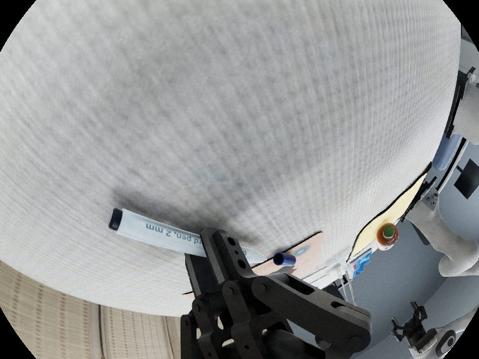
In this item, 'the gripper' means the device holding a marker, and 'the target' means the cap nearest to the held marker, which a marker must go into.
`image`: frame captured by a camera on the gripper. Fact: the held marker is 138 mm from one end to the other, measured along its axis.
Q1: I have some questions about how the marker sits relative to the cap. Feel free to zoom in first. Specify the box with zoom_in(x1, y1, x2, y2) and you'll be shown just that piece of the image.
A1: zoom_in(210, 220, 310, 320)
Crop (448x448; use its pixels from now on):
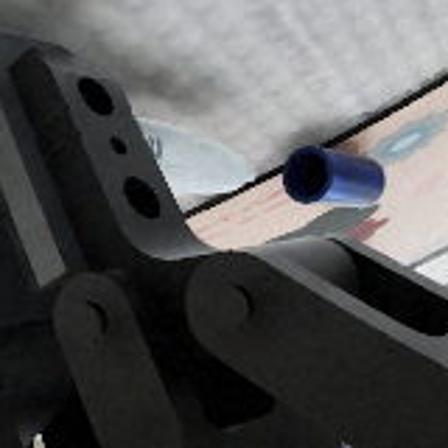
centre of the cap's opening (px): (306, 174)
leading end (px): (250, 174)
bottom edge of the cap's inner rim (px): (302, 197)
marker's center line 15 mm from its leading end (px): (208, 168)
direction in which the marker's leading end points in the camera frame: [0.66, 0.41, 0.63]
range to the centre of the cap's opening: 21.3 cm
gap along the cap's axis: 32.2 mm
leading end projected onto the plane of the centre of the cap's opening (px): (325, 185)
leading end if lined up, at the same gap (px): (231, 162)
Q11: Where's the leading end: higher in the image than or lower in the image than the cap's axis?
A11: lower
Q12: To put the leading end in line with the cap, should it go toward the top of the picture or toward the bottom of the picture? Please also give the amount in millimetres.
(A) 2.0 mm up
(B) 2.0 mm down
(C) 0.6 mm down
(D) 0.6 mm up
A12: A
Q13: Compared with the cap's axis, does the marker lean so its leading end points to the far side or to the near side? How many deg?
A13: 1° to the far side
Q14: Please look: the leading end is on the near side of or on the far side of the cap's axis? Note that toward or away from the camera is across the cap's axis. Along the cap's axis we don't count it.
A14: near side
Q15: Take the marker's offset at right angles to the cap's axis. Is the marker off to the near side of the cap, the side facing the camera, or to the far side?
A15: near
